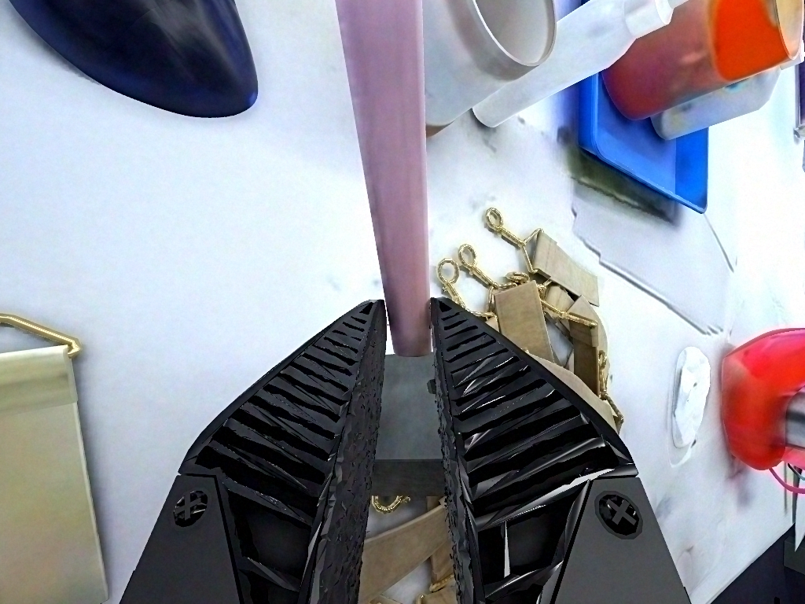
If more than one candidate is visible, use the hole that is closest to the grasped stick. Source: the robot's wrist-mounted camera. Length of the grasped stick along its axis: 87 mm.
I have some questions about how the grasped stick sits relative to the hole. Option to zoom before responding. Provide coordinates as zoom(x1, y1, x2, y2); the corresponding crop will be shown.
zoom(350, 250, 510, 410)
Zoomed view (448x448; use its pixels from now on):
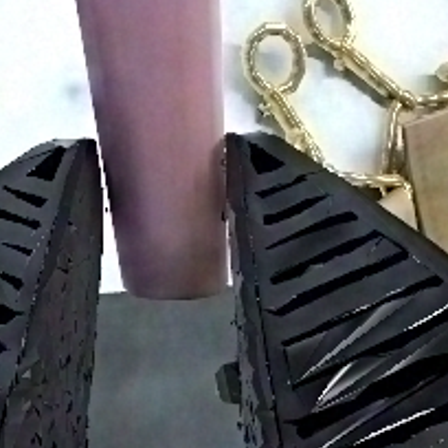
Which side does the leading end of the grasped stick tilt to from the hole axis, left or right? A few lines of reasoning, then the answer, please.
Leading end at (176, 286)
30 mm back along its center line: (157, 94)
If it were straight, that would be at (127, 103)
The difference has a component of 30.6 px right
At about 11.0 px/mm, that's 30.6 / 11.0 = 2.8 mm
Its tail end leans asin(2.8 / 30) = 5° that way, so its leading end points left
So: Left
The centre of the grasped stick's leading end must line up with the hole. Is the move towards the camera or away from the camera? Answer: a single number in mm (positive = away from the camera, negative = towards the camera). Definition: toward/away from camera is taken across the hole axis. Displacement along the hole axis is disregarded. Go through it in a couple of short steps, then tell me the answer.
Leading end at (176, 286), hole at (263, 380)
Gap along the axis ≈ 21.5 mm
Pushed straight in, it lands at (199, 377)
Its miss has a component of 15.9 px away from the camera
Scale that way ≈ 7.05 px/mm
Offset = 15.9 / 7.05 = 2.3 mm
So: -2.3
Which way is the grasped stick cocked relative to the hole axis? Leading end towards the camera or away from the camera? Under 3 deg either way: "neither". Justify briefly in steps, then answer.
If it were straight, the grasped stick would be seen about 34° from end-on
It's seen about 35° from end-on
Its tail end leans 35 - 34 = 1° away from the camera, so its leading end points towards the camera
So: neither
